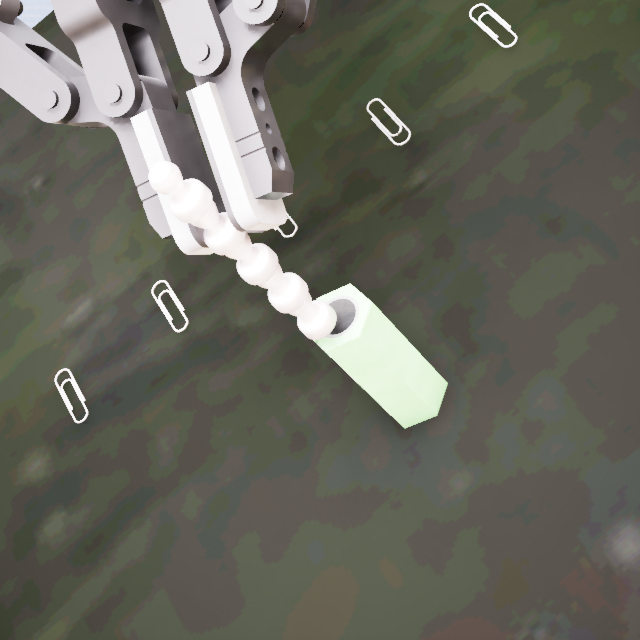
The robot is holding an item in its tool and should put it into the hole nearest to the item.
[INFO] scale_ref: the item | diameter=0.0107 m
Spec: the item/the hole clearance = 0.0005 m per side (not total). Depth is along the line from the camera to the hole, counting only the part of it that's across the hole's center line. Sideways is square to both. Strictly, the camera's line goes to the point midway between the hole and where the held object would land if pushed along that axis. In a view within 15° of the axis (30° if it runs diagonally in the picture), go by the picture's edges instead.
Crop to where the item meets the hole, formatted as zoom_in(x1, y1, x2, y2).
zoom_in(240, 220, 410, 390)
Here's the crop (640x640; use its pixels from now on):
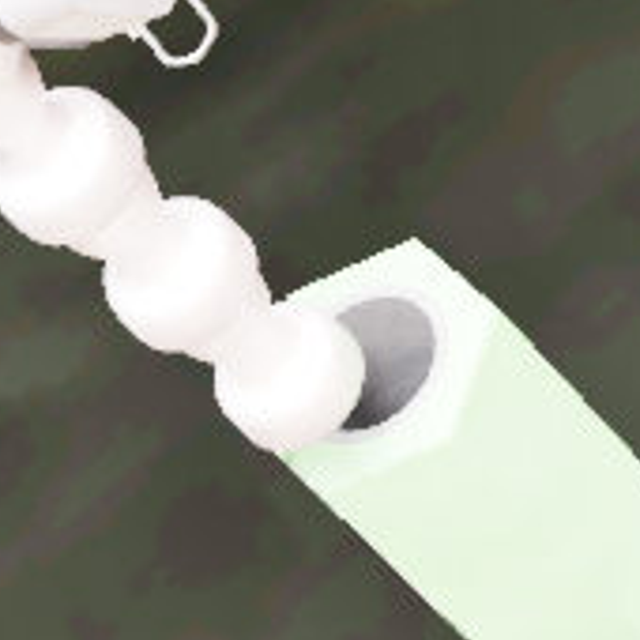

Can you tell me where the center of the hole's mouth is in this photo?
(367, 363)

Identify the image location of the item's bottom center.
(303, 389)

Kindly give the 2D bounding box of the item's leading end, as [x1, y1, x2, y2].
[240, 325, 366, 454]

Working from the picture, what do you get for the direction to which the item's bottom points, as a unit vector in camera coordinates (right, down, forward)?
[0.49, 0.46, 0.74]

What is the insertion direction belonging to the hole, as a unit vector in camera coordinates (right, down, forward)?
[0.48, 0.48, 0.73]

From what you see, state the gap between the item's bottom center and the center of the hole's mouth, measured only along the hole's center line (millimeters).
7 mm

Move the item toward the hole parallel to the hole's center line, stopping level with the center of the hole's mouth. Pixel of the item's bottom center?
(347, 432)

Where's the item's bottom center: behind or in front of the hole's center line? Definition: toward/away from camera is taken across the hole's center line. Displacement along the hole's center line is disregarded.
In front

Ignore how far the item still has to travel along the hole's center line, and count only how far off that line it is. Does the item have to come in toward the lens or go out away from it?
out

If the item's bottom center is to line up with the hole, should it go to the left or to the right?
Right

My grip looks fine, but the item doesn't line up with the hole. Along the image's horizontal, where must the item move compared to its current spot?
To the right of it.

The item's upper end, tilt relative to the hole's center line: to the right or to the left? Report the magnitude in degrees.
Left, 1°

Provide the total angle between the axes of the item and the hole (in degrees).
1°
